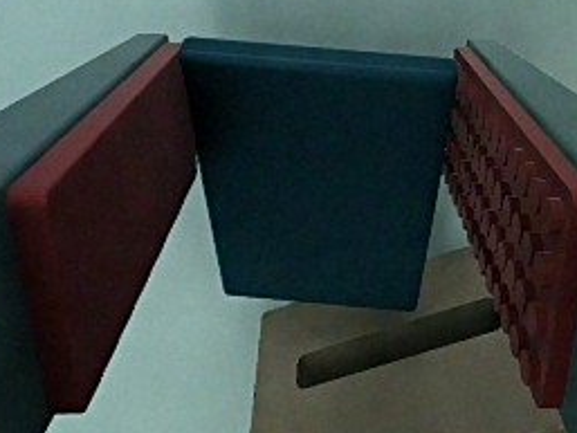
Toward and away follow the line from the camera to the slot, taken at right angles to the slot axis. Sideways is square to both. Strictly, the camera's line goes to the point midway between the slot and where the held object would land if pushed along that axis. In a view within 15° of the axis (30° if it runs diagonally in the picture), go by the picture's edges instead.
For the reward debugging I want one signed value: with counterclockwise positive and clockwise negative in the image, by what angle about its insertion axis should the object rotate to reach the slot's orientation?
10.0°

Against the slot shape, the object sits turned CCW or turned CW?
CW

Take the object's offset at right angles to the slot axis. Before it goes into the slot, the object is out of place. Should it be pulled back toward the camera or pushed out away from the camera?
Pulled back

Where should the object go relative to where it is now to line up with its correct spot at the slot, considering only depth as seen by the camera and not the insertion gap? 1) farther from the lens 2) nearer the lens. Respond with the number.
2

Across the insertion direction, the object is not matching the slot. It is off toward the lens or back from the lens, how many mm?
Back from the lens, 9.5 mm.

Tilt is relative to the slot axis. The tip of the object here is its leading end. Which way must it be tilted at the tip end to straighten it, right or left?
right

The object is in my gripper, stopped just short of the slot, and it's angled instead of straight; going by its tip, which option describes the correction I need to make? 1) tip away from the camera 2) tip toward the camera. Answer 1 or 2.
2

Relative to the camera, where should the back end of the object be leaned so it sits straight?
Away from the camera

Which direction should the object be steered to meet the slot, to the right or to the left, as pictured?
It should be steered to the right.

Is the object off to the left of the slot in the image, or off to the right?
It's off to the left.

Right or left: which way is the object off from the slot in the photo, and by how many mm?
Left, 9.0 mm

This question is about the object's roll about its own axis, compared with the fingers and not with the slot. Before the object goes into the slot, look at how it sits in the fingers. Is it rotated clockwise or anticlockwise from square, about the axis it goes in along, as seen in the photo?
It's rotated clockwise from square.

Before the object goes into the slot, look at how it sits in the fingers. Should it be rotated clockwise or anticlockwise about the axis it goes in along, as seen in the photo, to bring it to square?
It should be rotated anticlockwise.

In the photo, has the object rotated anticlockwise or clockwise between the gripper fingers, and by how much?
It has rotated 6.3° clockwise between the fingers.
